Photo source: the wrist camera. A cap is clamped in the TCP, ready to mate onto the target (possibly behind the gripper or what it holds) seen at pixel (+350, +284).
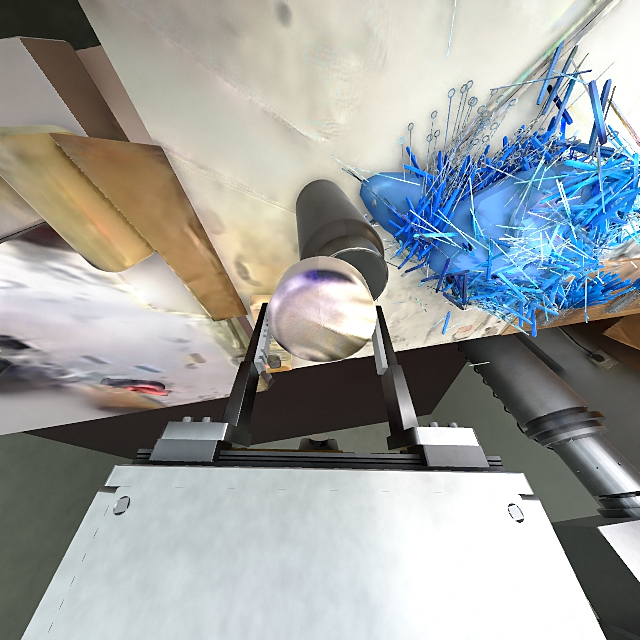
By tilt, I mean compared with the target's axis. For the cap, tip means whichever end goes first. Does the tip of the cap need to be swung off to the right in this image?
No.
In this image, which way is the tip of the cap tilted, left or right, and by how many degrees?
Right, 5 degrees
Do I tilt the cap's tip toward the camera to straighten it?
Yes.
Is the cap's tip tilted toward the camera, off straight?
No.
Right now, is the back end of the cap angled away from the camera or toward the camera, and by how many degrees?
Toward the camera, 12 degrees
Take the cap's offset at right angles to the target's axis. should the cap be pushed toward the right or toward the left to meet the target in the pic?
toward the right
